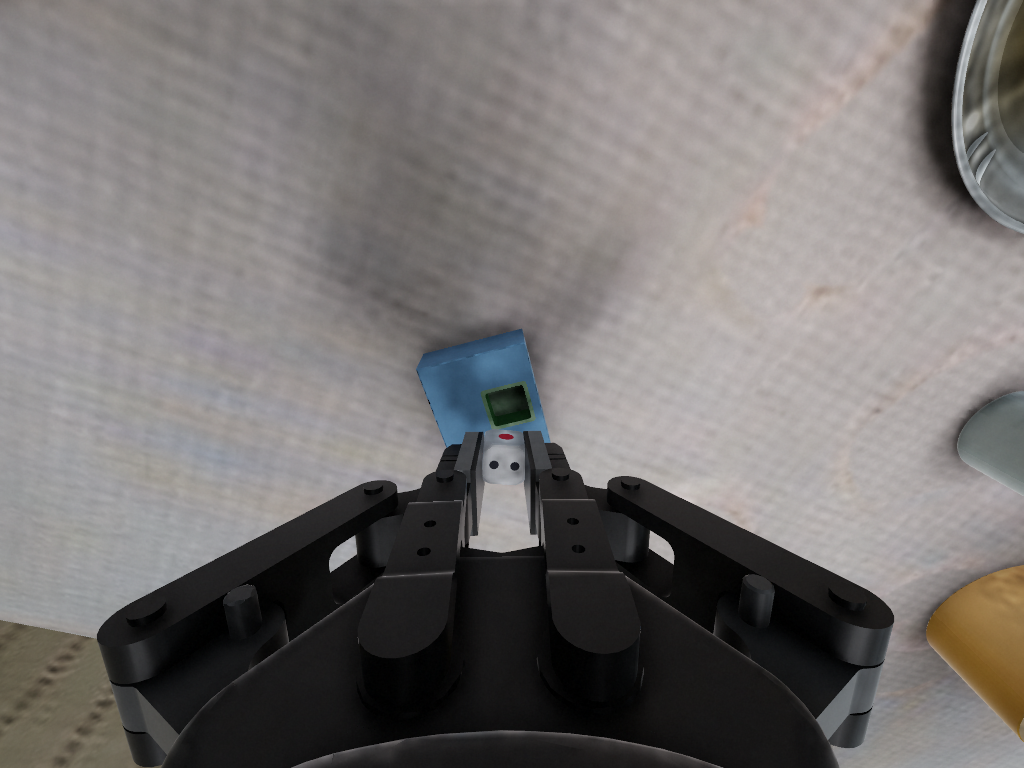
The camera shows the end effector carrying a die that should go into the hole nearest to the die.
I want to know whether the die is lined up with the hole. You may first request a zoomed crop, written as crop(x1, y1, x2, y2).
crop(440, 370, 580, 510)
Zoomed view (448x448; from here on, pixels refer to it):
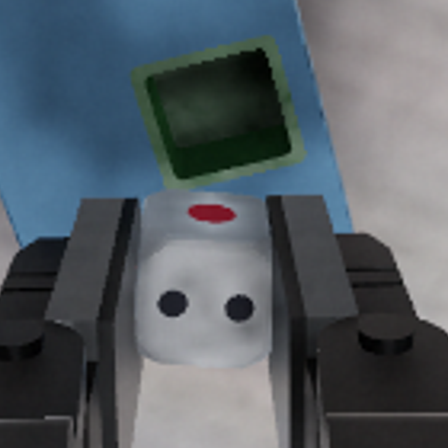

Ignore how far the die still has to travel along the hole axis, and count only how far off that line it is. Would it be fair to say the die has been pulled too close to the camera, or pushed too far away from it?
pushed

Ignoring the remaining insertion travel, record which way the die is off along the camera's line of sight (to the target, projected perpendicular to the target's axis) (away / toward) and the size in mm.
Away, 8 mm

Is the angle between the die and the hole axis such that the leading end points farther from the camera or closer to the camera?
Farther

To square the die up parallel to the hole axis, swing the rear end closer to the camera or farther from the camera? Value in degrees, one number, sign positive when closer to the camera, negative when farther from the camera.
-9.6

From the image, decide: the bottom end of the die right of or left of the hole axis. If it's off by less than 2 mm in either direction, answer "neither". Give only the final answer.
Left

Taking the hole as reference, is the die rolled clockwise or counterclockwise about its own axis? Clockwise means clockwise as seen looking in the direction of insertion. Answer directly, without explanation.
Clockwise

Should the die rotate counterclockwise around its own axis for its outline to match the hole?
Yes

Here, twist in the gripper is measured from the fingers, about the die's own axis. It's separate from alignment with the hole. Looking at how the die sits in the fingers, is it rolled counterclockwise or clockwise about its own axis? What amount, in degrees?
Clockwise, 6.1°

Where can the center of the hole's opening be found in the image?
(219, 116)

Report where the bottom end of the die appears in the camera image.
(204, 250)

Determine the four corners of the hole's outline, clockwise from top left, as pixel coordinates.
(142, 76), (264, 46), (293, 153), (175, 181)

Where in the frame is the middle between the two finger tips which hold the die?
(203, 295)

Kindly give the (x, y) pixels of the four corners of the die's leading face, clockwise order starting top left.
(144, 184), (275, 194), (262, 313), (134, 304)

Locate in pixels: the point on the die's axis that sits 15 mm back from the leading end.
(206, 304)

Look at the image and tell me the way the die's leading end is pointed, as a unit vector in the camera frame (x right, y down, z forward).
[-0.03, -0.26, 0.96]

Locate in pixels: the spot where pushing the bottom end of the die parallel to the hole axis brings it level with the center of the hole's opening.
(202, 164)

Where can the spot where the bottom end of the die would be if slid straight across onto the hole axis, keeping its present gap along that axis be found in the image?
(223, 197)

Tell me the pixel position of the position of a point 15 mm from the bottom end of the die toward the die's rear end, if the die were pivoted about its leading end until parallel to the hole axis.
(206, 324)
